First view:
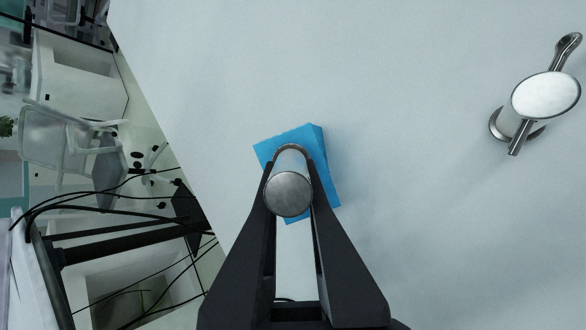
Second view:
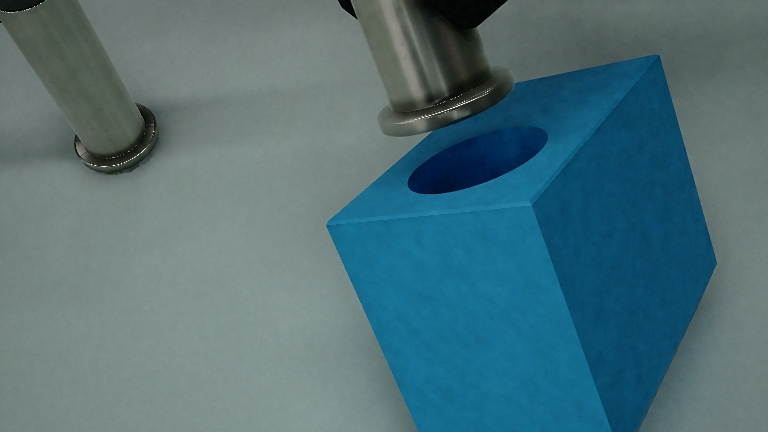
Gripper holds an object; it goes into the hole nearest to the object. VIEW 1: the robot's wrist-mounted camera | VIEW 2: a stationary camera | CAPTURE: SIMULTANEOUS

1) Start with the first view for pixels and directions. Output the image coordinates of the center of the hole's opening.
(291, 162)
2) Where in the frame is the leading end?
(291, 162)
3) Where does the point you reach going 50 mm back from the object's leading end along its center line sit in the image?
(289, 184)
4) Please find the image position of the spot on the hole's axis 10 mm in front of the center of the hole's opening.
(290, 164)
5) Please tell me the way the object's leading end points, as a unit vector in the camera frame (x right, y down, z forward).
[0.01, -0.21, 0.98]
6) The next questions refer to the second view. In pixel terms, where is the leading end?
(447, 108)
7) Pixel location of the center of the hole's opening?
(476, 158)
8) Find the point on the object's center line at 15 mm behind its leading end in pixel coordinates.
(420, 31)
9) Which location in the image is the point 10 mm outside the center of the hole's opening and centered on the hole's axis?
(458, 110)
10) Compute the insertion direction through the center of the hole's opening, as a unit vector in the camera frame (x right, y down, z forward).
[0.37, 0.87, 0.33]
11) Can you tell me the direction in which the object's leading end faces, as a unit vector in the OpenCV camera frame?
[0.35, 0.88, 0.32]
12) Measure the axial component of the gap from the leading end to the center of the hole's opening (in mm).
11.3 mm
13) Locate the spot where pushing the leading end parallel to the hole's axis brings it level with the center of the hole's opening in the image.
(468, 163)
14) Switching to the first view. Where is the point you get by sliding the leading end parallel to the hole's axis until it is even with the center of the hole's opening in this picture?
(291, 159)
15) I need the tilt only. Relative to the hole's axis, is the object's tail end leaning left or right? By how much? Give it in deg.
0 deg
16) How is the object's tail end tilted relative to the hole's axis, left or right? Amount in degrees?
0 deg
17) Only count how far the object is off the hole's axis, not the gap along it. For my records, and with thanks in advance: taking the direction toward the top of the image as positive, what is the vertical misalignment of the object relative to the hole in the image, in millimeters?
+1.9 mm
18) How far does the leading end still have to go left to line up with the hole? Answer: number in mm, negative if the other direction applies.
0.3
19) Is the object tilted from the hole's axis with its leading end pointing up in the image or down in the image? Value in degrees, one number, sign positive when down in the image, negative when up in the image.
-1
